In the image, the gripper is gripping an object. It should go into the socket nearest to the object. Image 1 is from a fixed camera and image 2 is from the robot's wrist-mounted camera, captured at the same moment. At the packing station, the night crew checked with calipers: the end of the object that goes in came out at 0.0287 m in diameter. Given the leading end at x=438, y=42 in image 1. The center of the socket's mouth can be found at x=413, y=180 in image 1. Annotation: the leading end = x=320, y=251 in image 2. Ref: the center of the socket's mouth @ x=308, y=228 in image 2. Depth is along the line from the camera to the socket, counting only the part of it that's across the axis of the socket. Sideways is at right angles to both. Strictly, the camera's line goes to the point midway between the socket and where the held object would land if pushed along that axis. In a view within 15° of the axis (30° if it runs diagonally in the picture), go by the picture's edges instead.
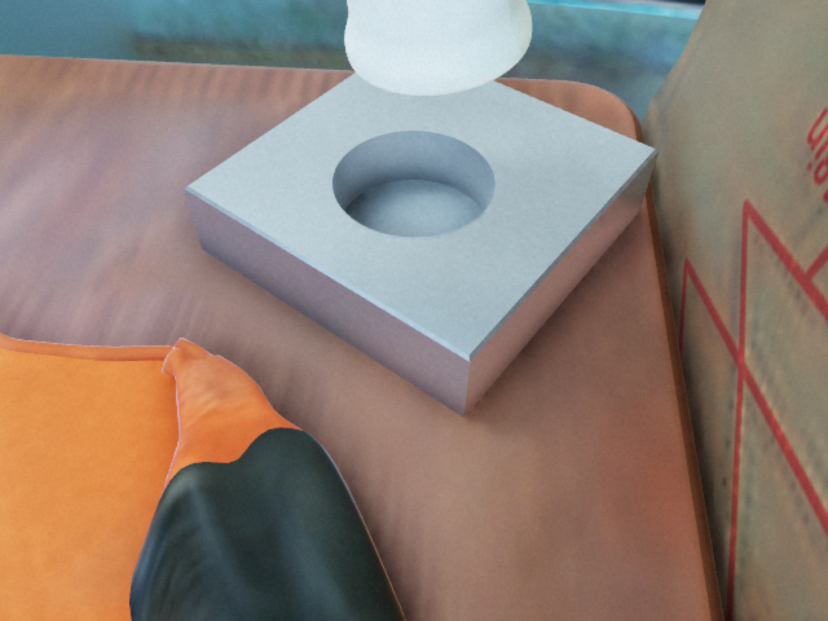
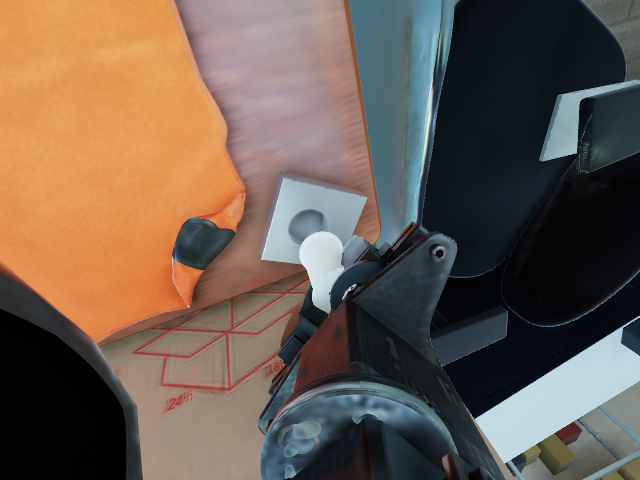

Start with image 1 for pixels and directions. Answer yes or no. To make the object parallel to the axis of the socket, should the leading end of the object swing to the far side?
no
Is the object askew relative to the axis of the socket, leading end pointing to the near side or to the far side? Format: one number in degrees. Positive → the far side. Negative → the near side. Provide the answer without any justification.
2
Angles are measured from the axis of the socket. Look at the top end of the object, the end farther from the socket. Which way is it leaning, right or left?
Left
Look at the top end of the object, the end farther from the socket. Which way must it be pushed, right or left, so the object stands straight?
Right
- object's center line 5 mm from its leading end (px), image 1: x=435, y=12
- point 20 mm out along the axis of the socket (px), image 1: x=414, y=84
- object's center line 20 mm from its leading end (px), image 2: x=328, y=266
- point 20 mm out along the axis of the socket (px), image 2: x=315, y=241
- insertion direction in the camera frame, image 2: [-0.27, -0.48, 0.83]
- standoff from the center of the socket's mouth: 27.3 mm
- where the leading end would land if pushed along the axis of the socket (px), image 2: x=310, y=232
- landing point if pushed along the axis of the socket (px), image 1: x=433, y=179
